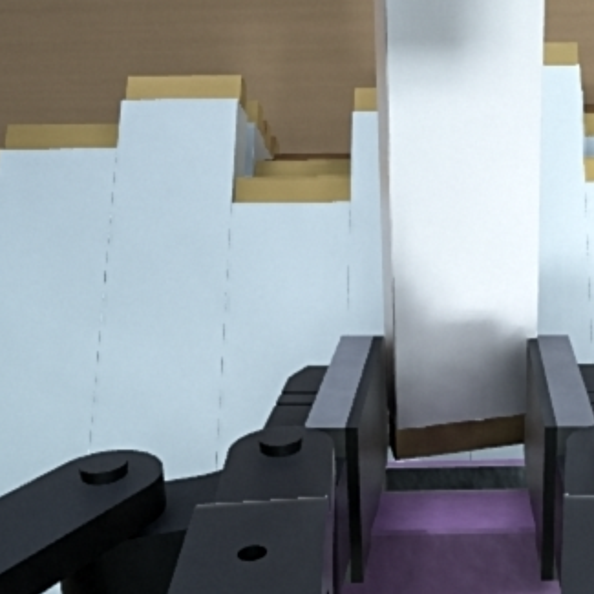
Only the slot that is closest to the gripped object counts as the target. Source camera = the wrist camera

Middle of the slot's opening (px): [462, 477]
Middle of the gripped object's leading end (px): [460, 445]
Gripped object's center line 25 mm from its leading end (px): [460, 301]
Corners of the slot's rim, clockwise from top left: [386, 467], [540, 465], [544, 488], [377, 491]
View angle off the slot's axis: 73 degrees
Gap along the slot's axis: 5 mm
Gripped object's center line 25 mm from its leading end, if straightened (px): [458, 293]
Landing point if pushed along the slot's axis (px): [461, 478]
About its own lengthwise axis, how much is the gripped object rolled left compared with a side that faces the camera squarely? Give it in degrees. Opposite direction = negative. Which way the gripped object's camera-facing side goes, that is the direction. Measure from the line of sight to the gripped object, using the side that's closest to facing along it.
-14
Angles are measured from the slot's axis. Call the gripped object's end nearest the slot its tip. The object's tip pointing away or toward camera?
away
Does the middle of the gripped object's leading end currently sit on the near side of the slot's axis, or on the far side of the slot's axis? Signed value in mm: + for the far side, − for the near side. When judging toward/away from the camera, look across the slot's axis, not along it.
0
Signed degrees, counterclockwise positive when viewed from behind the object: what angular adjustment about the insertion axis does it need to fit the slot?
-15
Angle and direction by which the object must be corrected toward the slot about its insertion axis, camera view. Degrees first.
15° clockwise
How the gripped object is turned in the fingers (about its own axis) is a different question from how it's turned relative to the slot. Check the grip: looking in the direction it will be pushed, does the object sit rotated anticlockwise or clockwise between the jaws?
It sits rotated anticlockwise between the jaws.
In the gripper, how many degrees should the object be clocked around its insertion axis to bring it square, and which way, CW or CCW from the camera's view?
14° CW
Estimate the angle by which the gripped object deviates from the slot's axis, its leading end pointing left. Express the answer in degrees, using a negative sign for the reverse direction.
+1
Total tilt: 13 degrees
